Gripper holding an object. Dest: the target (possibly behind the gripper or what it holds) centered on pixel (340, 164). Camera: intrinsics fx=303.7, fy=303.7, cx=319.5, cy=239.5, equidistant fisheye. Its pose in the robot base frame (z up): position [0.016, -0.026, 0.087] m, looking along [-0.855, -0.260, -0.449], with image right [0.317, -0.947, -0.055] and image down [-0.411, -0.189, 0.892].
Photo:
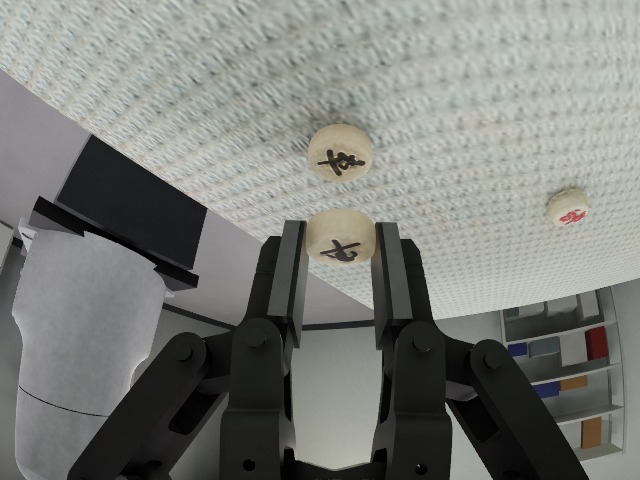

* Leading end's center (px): (340, 225)
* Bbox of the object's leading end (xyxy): [306, 206, 374, 241]
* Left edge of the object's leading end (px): (306, 224)
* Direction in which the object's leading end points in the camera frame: [0.04, -0.88, 0.47]
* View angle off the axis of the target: 49°
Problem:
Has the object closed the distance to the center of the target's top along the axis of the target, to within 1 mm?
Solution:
No
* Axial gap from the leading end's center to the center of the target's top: 23 mm
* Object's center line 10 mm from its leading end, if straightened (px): (339, 251)
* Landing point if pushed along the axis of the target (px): (341, 175)
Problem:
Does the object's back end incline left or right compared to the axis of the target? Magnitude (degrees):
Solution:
Right, 1°
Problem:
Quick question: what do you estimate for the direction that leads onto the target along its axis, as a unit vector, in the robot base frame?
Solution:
[0.00, 0.00, -1.00]
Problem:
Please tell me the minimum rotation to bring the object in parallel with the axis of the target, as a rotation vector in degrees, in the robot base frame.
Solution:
[0, -1, 0]
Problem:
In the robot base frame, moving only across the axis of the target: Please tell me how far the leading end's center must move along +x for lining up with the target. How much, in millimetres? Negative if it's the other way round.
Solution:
6
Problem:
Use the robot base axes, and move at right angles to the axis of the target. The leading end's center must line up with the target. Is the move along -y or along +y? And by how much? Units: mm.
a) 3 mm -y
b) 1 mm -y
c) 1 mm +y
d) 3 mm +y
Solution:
d
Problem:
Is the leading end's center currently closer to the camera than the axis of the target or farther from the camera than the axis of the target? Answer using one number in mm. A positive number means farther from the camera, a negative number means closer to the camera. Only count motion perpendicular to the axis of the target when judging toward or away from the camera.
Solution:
6
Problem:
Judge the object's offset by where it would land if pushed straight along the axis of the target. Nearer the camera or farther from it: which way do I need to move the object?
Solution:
Nearer the camera.
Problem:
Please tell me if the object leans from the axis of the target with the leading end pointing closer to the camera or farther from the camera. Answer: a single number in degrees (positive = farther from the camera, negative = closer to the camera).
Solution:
1
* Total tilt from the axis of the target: 1°
